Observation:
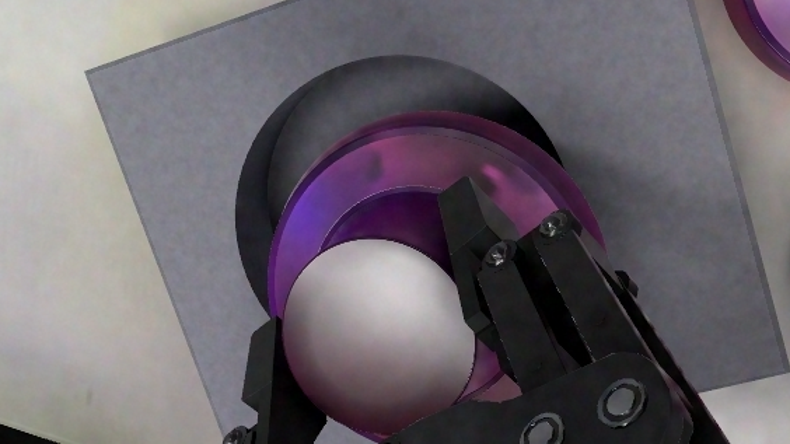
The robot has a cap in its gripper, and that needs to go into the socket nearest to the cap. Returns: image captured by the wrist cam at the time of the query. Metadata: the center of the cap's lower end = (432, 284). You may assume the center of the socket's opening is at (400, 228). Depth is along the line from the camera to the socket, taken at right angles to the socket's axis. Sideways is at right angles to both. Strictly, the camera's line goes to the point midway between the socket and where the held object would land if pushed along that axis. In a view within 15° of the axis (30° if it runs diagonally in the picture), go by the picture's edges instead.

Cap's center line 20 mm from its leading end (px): (411, 304)
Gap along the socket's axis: 6.5 mm
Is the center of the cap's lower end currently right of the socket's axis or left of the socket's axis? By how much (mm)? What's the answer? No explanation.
11.9 mm right
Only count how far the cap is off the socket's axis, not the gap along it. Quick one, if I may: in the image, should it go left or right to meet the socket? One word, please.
left
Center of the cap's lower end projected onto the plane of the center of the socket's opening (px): (435, 276)
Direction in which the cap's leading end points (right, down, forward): [0.27, -0.10, 0.96]
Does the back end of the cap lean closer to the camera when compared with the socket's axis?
Yes
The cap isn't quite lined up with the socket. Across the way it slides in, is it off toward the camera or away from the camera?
away
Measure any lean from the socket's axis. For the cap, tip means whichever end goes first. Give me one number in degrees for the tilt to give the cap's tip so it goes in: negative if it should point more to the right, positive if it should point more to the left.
+9°
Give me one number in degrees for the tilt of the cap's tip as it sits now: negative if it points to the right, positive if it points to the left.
-9°
